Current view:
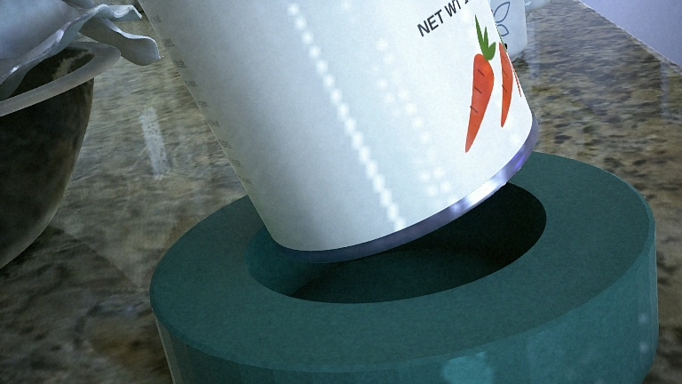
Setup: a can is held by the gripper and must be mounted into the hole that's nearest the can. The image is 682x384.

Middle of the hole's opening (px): (392, 227)
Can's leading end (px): (399, 176)
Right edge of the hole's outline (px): (542, 204)
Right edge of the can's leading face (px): (535, 118)
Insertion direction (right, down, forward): [0.17, 0.92, 0.34]
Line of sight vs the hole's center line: 67 degrees
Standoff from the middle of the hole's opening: 10.7 mm
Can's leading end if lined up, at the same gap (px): (385, 189)
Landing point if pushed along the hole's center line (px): (405, 213)
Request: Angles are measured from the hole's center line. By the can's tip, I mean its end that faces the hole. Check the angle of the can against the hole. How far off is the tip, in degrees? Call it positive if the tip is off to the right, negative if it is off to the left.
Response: +15°
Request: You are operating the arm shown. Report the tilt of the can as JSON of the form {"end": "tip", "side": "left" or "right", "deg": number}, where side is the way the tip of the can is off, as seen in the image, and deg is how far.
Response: {"end": "tip", "side": "right", "deg": 15}
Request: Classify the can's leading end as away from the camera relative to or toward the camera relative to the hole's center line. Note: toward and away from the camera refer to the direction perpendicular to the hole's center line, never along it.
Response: Away
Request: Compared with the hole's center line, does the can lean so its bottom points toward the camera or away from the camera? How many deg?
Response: Away, 3 degrees
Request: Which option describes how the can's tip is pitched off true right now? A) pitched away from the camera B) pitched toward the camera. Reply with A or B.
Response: A
